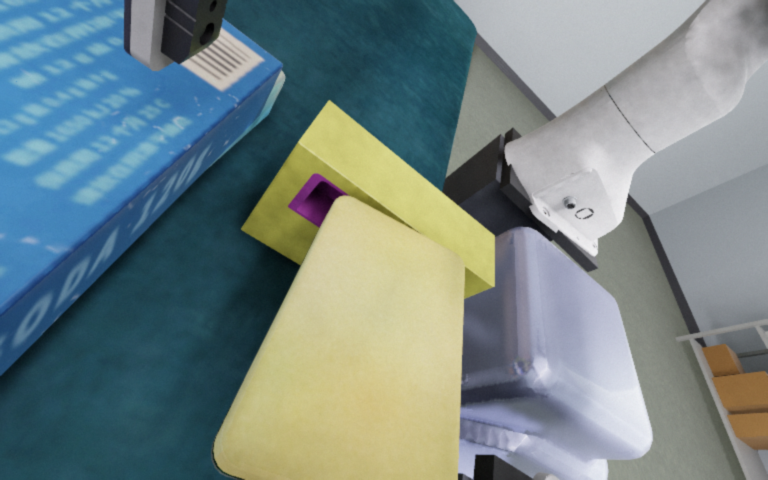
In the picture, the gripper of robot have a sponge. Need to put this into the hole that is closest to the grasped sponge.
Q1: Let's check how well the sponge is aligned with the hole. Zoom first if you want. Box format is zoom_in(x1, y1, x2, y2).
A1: zoom_in(180, 60, 600, 480)
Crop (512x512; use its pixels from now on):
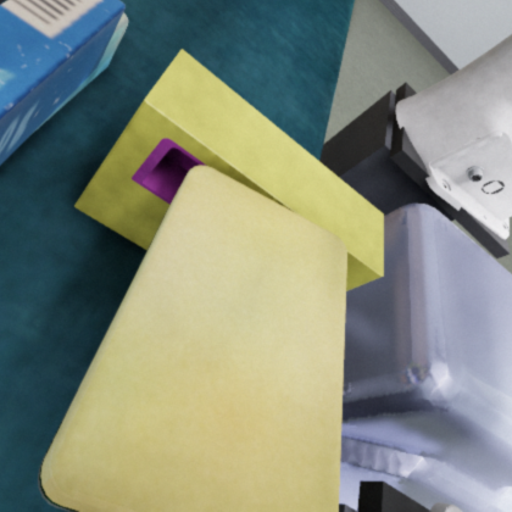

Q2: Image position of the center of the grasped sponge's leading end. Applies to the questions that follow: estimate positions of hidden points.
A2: [260, 218]

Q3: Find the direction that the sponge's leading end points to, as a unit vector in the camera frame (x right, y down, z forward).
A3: [0.20, -0.69, 0.70]

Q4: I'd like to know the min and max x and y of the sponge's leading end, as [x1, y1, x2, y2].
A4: [180, 160, 343, 266]

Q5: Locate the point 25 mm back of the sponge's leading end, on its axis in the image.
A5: [249, 263]

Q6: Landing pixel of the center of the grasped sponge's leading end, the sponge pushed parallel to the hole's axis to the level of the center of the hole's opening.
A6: [261, 214]

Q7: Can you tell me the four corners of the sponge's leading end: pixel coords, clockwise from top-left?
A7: [203, 160], [343, 236], [307, 266], [180, 201]

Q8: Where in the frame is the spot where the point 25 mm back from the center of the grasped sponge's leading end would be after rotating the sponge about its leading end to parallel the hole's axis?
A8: [247, 265]

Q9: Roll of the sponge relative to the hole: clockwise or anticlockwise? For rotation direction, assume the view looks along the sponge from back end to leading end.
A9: anticlockwise

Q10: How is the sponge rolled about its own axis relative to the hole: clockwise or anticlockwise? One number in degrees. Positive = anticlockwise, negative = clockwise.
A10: 10.3

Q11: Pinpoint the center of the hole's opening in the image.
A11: [228, 214]

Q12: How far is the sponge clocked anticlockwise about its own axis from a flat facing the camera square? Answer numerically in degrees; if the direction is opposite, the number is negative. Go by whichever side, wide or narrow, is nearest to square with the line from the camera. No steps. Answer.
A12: -19.0

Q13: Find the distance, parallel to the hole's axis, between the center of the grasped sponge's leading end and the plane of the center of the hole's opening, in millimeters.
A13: 2 mm

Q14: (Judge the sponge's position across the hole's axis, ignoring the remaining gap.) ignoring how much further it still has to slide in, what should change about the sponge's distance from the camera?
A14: make it farther

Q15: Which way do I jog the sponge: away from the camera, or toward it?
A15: away

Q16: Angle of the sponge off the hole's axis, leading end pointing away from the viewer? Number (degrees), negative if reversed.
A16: 3.2

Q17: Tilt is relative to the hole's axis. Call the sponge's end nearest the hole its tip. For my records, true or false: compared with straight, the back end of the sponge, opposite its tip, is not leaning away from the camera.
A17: True
